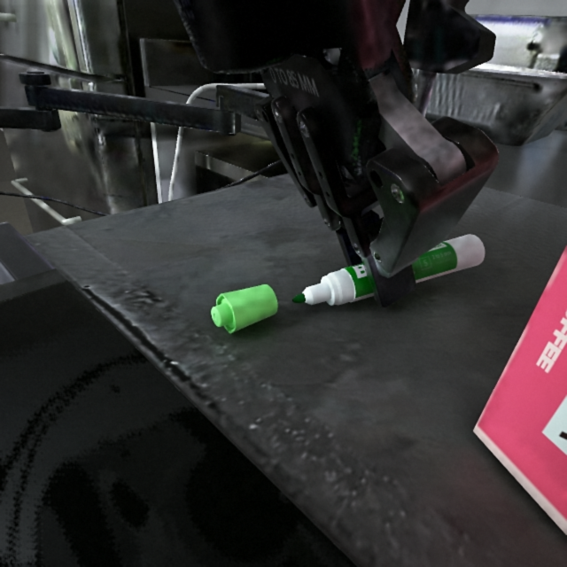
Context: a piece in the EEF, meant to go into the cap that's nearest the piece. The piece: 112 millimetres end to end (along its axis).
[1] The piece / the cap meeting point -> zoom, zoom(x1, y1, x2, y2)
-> zoom(250, 240, 360, 350)
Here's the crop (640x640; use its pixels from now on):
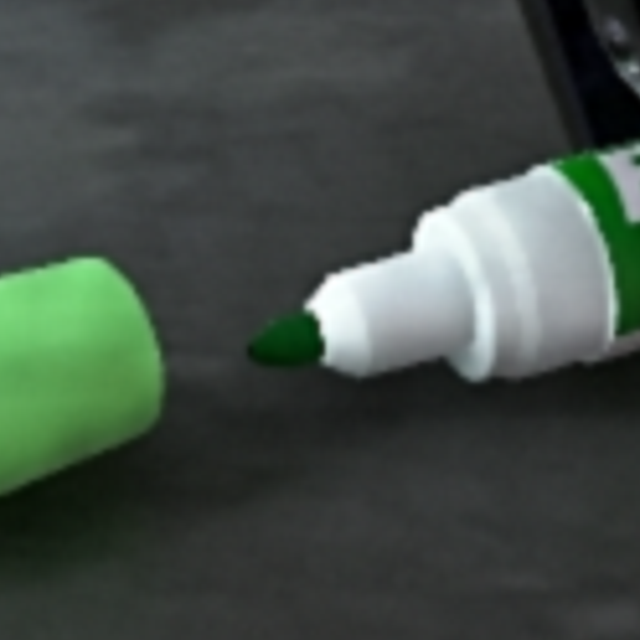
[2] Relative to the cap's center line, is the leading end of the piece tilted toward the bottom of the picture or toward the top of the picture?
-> up
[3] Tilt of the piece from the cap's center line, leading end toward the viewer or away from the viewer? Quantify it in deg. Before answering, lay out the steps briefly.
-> Leading end at (250, 353)
30 mm back along its center line: (562, 265)
If it were straight, that would be at (515, 261)
The difference has a component of 51.6 px toward the viewer
At about 7.05 px/mm, that's 51.6 / 7.05 = 7.3 mm
Its back end leans asin(7.3 / 30) = 14° that way, so its leading end points away from the viewer
So: 14 degrees away
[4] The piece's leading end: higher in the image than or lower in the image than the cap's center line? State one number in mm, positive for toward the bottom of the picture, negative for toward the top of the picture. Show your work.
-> Leading end at (250, 353), cap at (111, 346)
Gap along the axis ≈ 12.3 mm
Pushed straight in, it lands at (129, 395)
Its miss has a component of 52.3 px toward the bottom of the picture
Scale that way ≈ 12.21 px/mm
Offset = 52.3 / 12.21 = 4.3 mm
So: +4.3
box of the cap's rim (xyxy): [66, 266, 158, 426]
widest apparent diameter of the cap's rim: 167 px
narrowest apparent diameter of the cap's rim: 78 px
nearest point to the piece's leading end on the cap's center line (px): (232, 306)
